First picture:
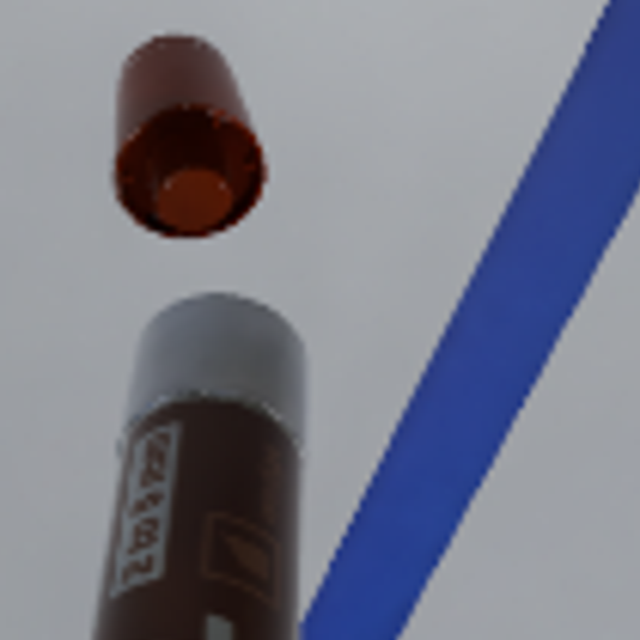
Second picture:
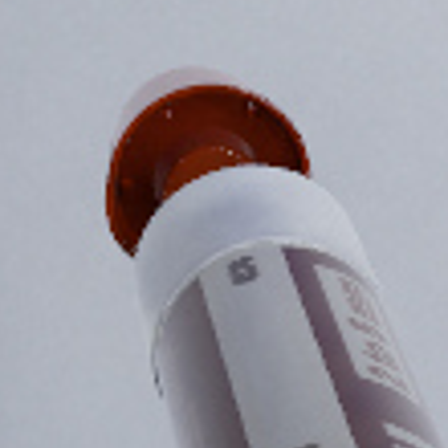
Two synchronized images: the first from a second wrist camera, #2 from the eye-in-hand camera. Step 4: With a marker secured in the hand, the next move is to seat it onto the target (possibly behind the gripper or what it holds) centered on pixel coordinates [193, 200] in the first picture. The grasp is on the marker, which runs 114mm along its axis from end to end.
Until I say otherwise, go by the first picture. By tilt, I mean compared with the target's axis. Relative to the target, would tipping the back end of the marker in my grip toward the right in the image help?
Yes

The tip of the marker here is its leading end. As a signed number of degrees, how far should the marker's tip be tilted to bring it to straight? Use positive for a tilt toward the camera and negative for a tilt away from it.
+4°

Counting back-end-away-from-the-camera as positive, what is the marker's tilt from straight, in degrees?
-4 degrees

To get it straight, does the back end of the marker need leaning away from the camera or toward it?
Away from the camera
